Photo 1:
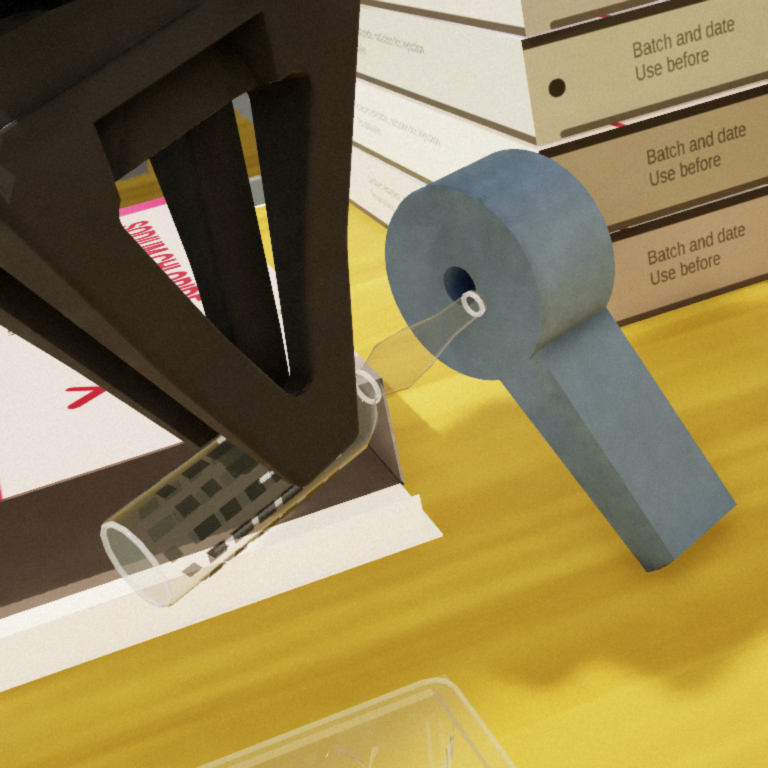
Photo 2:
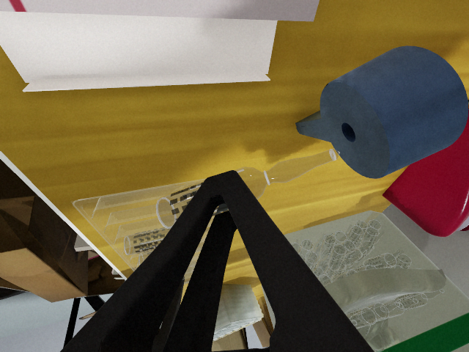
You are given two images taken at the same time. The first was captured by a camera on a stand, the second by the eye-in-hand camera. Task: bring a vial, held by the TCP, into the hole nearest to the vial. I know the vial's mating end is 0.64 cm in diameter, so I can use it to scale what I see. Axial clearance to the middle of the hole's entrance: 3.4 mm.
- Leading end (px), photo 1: (483, 296)
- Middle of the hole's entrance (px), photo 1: (459, 286)
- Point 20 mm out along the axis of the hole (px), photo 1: (388, 326)
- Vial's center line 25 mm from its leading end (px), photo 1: (393, 366)
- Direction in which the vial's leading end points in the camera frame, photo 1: [0.67, -0.52, 0.52]
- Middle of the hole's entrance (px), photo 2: (348, 132)
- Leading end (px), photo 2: (339, 152)
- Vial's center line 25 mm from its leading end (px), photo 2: (281, 172)
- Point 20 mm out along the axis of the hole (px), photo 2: (300, 156)
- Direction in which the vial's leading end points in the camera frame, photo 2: [0.93, -0.33, -0.18]
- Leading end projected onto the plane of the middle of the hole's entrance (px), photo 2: (347, 148)
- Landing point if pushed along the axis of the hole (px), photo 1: (495, 289)
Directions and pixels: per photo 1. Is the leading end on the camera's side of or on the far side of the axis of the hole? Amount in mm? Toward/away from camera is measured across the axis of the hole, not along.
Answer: 8 mm to the camera's side
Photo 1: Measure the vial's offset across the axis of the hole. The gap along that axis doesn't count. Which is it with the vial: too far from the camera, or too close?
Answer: Too close to the camera, 8 mm.
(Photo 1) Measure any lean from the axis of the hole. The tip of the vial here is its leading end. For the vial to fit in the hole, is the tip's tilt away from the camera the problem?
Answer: No
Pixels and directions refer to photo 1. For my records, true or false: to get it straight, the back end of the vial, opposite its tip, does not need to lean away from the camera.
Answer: True
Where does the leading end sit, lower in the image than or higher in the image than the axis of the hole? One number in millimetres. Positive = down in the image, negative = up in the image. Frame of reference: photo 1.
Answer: +4
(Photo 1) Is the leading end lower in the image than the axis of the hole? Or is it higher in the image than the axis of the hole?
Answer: Lower
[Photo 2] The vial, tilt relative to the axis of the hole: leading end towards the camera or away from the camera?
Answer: Towards
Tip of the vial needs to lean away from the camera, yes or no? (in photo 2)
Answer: Yes
